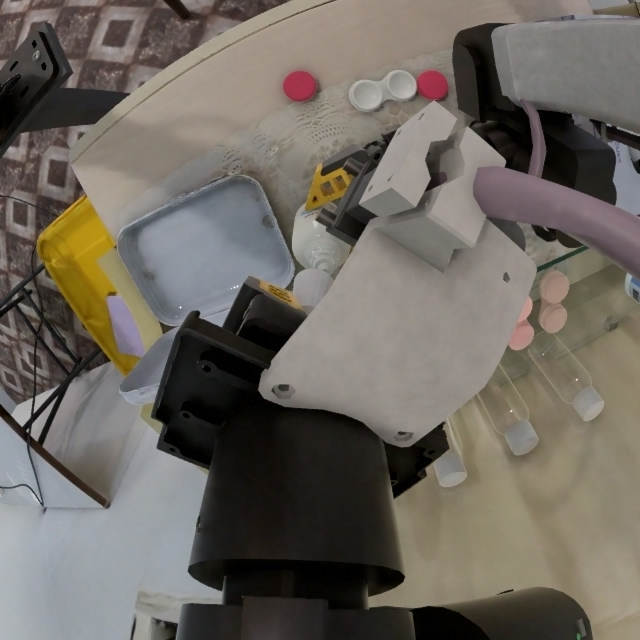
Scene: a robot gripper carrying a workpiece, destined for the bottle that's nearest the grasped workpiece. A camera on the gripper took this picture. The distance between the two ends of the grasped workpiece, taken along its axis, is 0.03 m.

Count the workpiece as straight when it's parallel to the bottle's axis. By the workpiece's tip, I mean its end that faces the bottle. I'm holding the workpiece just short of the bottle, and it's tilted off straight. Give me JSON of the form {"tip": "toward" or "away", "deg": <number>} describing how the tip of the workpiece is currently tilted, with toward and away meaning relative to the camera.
{"tip": "toward", "deg": 12}

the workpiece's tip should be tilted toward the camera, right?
no

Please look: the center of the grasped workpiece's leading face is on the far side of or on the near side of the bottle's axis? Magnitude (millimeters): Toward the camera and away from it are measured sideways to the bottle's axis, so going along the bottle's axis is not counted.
5.2 mm to the far side

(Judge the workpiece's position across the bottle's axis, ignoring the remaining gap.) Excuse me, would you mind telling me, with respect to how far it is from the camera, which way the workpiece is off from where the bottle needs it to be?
Too far from the camera
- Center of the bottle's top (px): (324, 272)
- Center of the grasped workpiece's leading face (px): (314, 284)
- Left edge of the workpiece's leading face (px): (294, 284)
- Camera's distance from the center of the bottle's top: 20.3 cm
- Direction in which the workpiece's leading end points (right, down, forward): [0.11, -0.69, 0.72]
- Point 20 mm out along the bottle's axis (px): (326, 286)
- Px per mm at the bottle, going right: 1.6
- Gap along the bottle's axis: 5.3 mm
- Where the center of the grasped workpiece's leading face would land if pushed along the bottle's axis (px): (314, 281)
